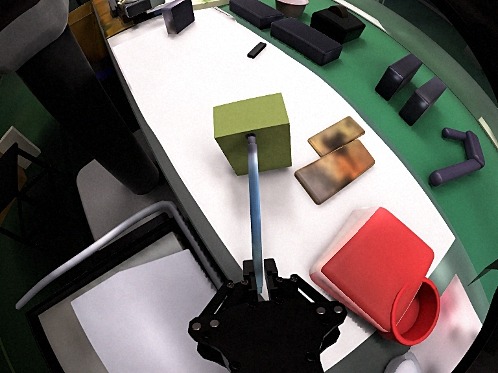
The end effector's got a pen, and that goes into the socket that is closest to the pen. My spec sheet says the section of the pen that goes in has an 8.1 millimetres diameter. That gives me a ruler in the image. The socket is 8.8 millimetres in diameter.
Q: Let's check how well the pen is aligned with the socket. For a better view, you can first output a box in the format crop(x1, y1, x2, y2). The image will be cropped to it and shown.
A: crop(210, 80, 310, 180)
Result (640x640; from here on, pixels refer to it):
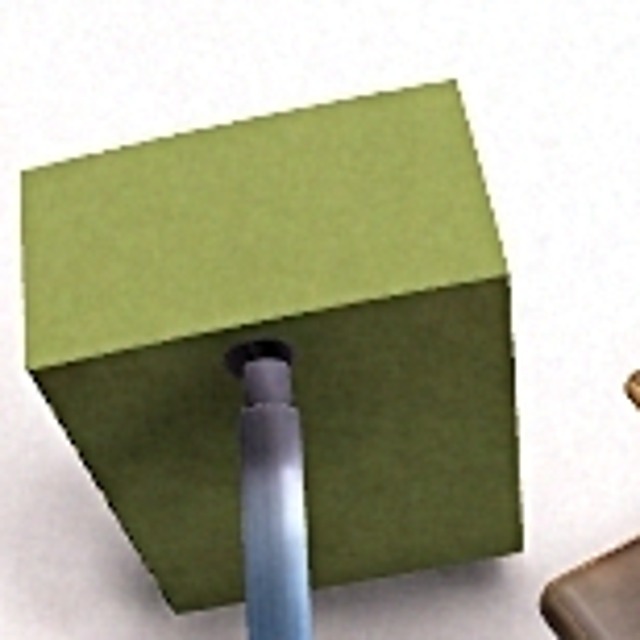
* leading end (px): (266, 365)
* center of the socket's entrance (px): (260, 359)
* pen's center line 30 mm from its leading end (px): (277, 594)
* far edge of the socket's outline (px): (262, 377)
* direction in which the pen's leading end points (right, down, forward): [-0.05, -1.00, 0.05]
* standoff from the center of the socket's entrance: 2.9 mm
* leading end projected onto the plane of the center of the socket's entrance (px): (263, 347)

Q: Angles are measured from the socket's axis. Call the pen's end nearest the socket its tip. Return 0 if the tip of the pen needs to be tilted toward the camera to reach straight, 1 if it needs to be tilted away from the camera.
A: 1

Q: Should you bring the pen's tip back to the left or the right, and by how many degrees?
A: The left, 5°

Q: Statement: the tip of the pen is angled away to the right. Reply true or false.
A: true

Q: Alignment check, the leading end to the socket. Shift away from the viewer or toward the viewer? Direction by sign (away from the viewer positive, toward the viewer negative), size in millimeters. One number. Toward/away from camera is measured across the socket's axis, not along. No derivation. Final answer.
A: 2.7
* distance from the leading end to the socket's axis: 2.8 mm
